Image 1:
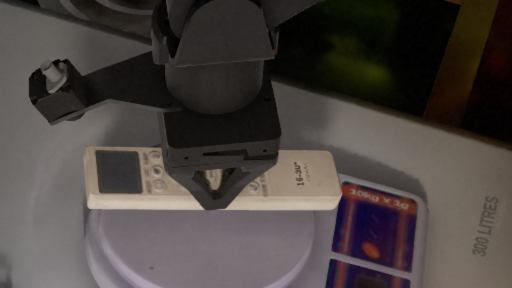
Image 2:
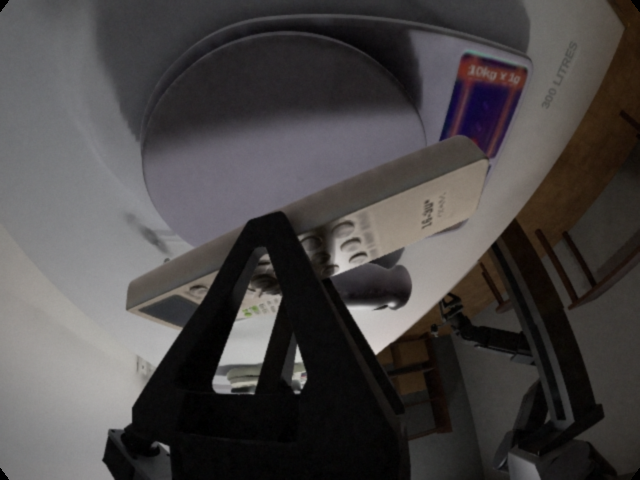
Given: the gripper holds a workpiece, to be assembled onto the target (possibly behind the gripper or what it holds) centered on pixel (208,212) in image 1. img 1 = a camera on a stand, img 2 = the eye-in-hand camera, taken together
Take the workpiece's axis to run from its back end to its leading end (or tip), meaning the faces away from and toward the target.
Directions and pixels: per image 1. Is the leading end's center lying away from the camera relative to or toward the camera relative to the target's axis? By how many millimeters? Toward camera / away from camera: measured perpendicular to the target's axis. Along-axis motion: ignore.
Toward, 2 mm

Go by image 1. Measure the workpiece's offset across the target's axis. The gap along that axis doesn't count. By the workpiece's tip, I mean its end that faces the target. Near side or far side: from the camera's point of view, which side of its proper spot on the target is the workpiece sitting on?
Near side

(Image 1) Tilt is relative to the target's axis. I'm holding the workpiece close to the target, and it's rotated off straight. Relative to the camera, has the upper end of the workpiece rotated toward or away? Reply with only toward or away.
toward

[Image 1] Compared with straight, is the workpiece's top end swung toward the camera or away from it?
The top end is swung toward the camera.

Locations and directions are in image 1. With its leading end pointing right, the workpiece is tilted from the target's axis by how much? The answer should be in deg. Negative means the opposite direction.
-8

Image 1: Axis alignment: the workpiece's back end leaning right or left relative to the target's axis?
Right
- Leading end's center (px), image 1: [211, 188]
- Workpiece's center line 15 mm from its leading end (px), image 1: [215, 174]
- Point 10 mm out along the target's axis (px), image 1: [209, 202]
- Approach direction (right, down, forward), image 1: [-0.09, 0.71, 0.70]
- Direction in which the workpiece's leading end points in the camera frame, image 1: [-0.22, 0.63, 0.75]
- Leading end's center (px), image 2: [289, 232]
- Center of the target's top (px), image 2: [286, 191]
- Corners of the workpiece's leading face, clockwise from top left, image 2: [130, 278], [461, 130], [455, 188], [179, 302]
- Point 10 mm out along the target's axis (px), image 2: [286, 205]
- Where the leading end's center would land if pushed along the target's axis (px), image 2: [287, 193]
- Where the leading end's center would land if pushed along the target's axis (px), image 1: [208, 214]

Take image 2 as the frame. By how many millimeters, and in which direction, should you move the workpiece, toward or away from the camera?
2 mm toward the camera
